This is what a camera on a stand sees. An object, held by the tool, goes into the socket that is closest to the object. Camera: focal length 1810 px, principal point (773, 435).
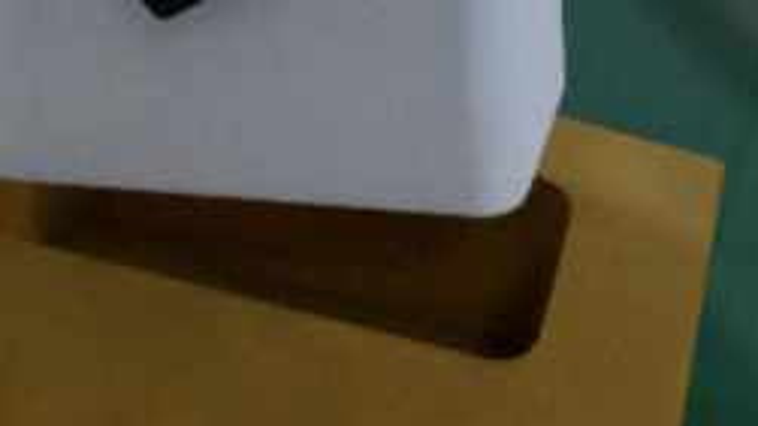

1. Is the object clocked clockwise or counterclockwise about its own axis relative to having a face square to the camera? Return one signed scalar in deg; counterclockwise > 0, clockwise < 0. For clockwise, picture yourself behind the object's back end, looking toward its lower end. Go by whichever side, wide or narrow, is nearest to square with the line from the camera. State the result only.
-22
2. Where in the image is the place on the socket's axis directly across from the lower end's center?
(286, 149)
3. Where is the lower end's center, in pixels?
(282, 127)
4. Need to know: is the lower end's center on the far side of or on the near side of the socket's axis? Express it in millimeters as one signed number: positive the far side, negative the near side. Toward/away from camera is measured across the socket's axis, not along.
3.8
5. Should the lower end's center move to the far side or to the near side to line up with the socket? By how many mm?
Near side, 3.8 mm
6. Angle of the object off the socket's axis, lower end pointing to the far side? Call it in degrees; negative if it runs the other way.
-4
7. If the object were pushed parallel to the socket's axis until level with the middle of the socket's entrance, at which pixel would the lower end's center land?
(277, 178)
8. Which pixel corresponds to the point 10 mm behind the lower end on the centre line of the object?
(268, 47)
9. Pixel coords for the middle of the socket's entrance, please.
(280, 200)
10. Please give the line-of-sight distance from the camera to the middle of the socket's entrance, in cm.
21.1 cm
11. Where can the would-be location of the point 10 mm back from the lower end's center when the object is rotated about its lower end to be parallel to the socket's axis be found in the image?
(290, 52)
